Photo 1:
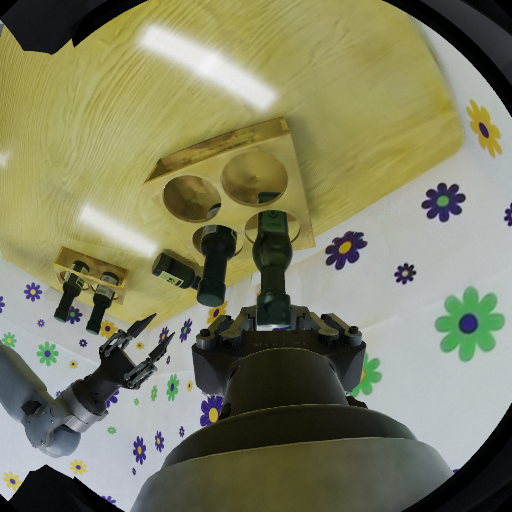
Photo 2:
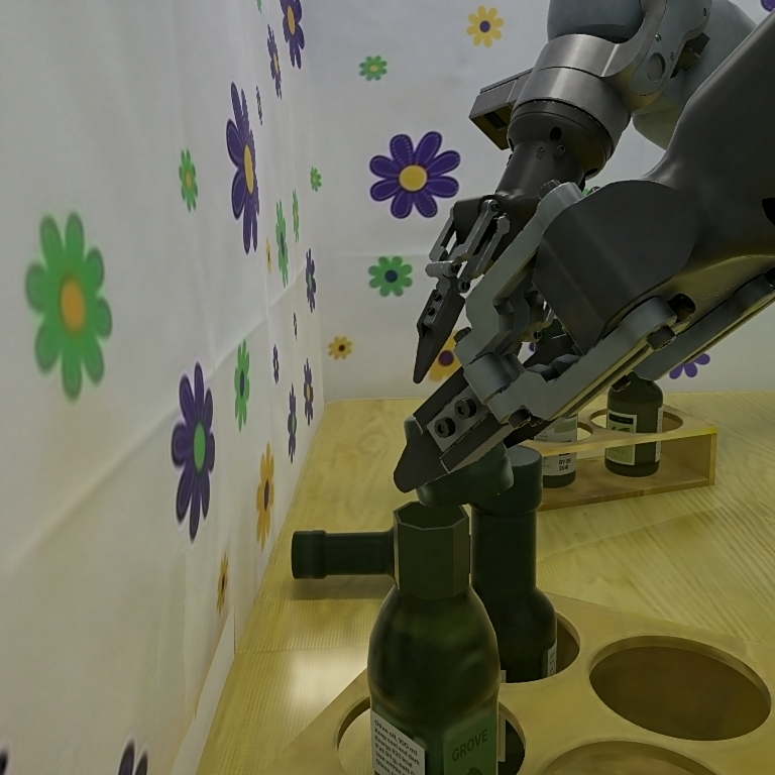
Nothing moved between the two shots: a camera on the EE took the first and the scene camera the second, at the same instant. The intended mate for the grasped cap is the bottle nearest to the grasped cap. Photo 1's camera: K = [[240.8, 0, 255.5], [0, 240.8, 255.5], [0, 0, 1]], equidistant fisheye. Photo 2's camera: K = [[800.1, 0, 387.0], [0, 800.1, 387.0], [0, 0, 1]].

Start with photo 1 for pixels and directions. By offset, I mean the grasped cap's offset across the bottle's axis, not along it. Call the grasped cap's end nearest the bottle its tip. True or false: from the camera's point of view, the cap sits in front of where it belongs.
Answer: True
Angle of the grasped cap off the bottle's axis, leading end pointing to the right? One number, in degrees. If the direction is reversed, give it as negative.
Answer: 0
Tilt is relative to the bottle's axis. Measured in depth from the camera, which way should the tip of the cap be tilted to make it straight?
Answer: Away from the camera
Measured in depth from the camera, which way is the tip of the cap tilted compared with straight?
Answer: Toward the camera
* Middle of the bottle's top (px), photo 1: (273, 294)
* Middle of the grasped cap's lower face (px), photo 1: (273, 295)
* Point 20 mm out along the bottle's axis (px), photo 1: (274, 311)
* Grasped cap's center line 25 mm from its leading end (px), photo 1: (273, 322)
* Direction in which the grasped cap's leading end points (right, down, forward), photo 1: [0.01, -0.92, 0.40]
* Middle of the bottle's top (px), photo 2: (430, 514)
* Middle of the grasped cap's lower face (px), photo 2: (466, 495)
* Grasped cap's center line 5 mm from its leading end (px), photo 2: (463, 480)
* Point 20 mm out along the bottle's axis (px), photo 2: (429, 458)
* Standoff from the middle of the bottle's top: 10.8 mm
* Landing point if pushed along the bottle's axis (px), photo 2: (467, 525)
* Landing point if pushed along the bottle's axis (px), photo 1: (273, 286)
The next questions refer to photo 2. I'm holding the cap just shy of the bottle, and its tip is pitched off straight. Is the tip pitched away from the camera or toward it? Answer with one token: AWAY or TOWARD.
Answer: TOWARD
